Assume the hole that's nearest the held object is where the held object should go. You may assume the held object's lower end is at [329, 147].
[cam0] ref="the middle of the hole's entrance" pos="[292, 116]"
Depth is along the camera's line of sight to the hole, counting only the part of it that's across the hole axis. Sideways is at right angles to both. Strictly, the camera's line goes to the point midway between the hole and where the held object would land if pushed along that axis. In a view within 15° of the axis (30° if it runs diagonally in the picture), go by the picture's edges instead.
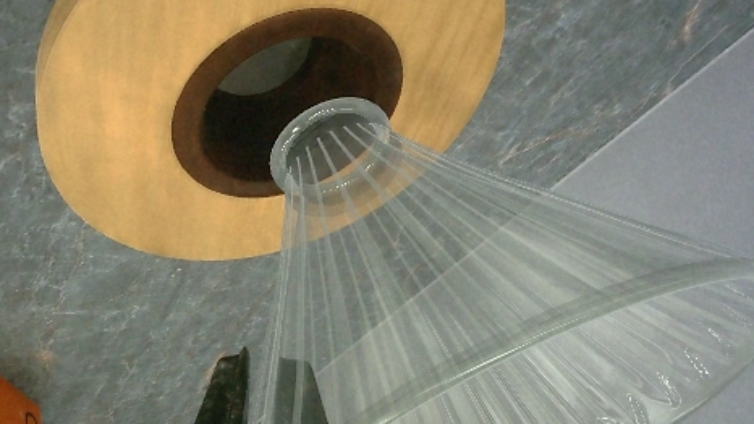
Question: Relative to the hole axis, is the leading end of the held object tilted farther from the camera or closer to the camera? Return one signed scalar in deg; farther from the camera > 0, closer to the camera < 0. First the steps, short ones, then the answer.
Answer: If it were straight, the held object would be seen about 52° from end-on
It's seen about 48° from end-on
Its back end leans 52 - 48 = 4° closer to the camera, so its leading end points farther from the camera
So: 4
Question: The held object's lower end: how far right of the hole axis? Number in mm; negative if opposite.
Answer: 4.4
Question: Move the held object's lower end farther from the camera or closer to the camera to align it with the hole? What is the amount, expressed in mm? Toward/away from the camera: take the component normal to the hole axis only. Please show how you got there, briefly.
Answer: Leading end at [329, 147], hole at [292, 116]
Gap along the axis ≈ 5.0 mm
Pushed straight in, it lands at [322, 134]
Its miss has a component of 30.8 px farther from the camera
Scale that way ≈ 2.53 px/mm
Offset = 30.8 / 2.53 = 12.2 mm
So: closer, 12.2 mm
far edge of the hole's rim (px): [320, 165]
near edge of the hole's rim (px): [257, 53]
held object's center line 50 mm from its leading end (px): [425, 309]
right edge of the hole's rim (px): [374, 71]
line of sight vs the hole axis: 47°
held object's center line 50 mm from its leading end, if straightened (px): [424, 316]
